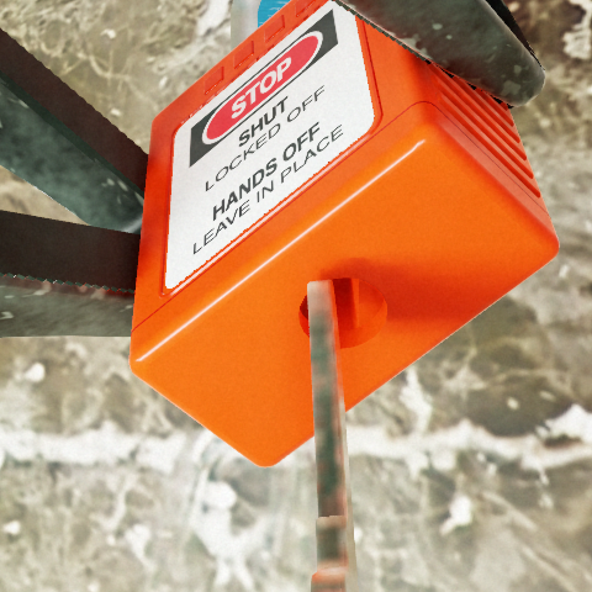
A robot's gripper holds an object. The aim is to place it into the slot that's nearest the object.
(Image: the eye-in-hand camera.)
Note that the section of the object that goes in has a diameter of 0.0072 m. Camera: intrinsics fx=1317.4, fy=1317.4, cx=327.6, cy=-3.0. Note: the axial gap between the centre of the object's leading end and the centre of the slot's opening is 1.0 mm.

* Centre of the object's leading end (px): (322, 290)
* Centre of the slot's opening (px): (343, 313)
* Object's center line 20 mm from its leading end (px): (332, 464)
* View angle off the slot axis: 40°
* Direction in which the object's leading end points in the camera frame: [-0.05, -0.50, 0.87]
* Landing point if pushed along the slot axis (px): (321, 283)

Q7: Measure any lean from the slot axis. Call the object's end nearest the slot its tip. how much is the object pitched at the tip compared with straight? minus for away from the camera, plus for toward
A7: +4°

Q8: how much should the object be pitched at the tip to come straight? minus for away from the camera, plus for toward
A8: -4°

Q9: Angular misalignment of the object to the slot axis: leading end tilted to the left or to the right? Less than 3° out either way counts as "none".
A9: none

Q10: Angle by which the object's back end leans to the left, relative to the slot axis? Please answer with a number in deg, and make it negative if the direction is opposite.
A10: +2

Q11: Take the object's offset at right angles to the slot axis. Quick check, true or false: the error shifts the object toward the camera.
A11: True

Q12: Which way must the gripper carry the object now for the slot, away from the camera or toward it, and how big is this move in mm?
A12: Away from the camera, 3.8 mm.
